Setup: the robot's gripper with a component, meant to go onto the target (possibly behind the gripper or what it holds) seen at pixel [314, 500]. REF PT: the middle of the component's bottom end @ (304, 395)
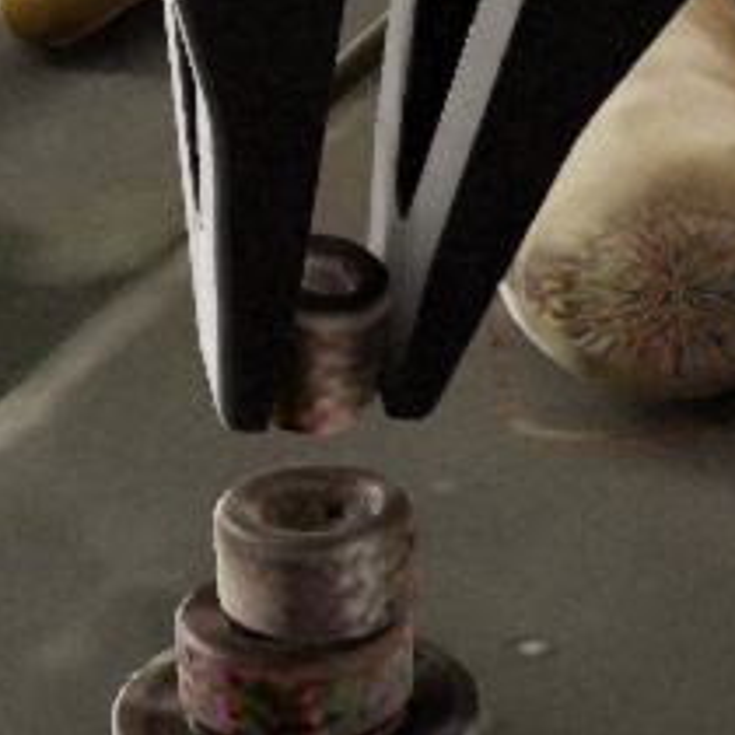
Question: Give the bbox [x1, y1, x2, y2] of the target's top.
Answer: [214, 457, 413, 544]

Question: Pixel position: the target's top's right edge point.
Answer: (414, 495)

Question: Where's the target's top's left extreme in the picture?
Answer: (213, 505)

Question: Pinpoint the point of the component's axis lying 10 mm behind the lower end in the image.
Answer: (321, 295)

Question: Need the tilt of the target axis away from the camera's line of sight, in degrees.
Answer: 64 deg

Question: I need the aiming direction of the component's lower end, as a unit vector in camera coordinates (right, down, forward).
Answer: [-0.14, 0.75, 0.65]

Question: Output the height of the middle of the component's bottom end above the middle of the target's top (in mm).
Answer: 7.9 mm

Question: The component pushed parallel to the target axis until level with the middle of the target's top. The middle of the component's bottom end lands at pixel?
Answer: (308, 485)

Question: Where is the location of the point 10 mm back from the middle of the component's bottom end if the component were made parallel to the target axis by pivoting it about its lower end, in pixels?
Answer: (298, 279)

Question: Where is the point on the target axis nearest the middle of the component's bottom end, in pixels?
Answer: (309, 409)

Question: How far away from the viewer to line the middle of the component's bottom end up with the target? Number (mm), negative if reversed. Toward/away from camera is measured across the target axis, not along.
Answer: -2.7

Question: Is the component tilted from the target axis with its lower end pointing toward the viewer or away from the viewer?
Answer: away

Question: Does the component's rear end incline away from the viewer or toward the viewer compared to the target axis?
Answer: toward
